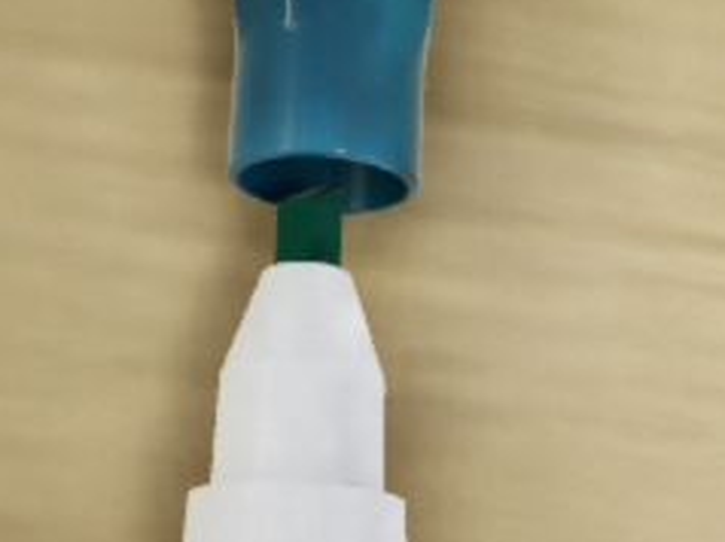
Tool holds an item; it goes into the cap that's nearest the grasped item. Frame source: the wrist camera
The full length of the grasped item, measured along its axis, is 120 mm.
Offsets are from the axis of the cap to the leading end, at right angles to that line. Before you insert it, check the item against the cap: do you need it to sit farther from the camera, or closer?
Farther
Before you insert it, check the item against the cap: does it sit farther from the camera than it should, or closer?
Closer
